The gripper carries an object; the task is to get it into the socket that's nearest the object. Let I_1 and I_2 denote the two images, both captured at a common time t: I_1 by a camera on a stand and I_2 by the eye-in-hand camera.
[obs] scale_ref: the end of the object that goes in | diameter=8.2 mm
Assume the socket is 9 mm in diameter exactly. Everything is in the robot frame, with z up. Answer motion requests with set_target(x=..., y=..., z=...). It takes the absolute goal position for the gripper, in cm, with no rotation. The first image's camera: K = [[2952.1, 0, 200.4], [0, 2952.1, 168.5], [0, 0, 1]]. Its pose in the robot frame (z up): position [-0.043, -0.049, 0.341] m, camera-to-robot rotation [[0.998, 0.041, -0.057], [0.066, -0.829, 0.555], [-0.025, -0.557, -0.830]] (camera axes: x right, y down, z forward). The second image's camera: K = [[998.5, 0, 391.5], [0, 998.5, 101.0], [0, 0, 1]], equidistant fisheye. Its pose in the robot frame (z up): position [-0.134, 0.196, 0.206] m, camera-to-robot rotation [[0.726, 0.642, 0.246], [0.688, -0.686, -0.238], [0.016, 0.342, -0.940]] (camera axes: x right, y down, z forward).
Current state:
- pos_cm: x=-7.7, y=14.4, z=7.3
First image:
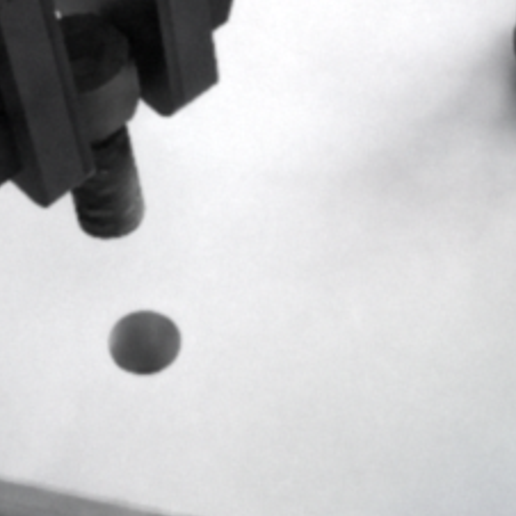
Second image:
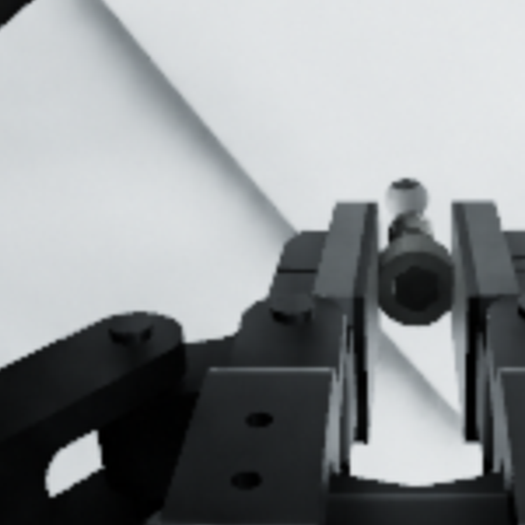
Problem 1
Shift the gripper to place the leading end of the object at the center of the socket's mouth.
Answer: set_target(x=-7.4, y=14.1, z=5.0)

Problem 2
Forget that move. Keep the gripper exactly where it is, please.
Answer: set_target(x=-7.7, y=14.4, z=7.3)
